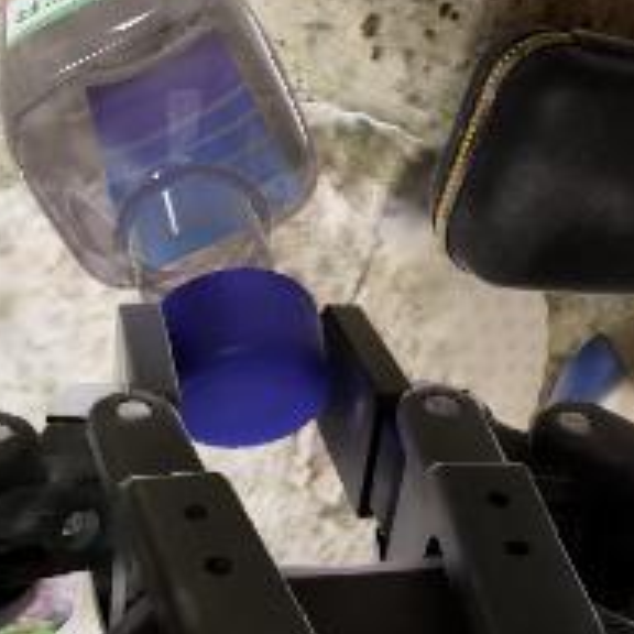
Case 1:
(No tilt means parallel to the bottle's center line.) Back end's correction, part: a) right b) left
a

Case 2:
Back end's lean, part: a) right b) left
b

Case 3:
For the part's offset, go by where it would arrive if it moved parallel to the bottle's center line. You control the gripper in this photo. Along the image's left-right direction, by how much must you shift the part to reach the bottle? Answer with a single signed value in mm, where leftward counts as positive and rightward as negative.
+2 mm

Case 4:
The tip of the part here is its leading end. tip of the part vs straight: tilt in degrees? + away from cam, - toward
-6°

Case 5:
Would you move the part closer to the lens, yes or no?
Yes
